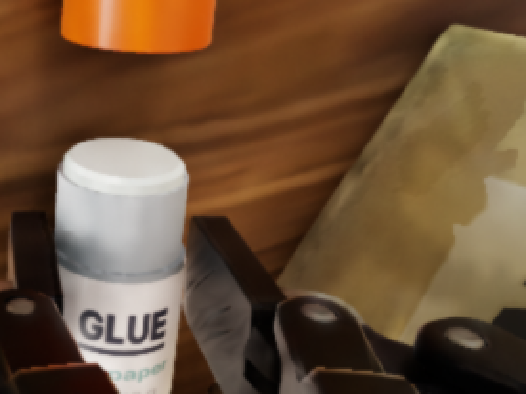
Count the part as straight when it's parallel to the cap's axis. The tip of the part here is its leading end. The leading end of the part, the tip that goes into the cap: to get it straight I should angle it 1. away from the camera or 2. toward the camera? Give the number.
1
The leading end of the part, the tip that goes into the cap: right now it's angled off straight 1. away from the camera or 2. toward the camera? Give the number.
2
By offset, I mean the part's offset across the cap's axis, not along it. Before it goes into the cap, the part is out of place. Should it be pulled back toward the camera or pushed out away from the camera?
Pushed out
